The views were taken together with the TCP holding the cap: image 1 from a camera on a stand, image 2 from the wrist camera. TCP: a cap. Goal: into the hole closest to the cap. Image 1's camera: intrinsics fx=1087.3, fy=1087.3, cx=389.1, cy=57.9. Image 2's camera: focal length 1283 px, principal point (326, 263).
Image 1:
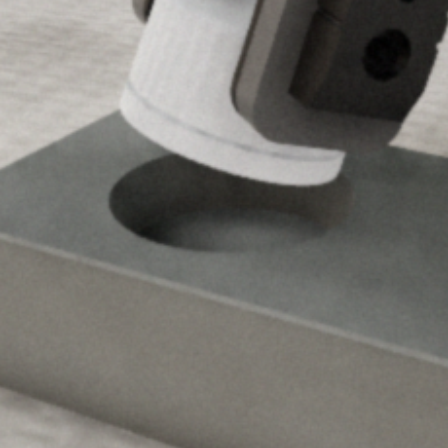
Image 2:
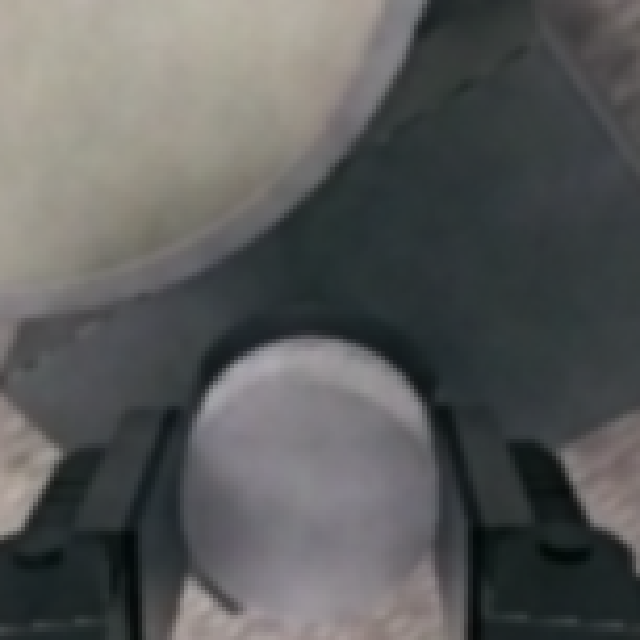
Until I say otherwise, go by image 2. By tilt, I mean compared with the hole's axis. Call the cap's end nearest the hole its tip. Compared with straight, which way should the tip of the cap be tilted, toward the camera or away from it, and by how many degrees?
Toward the camera, 18.6°

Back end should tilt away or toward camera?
away

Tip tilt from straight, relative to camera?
18.6° away from the camera.
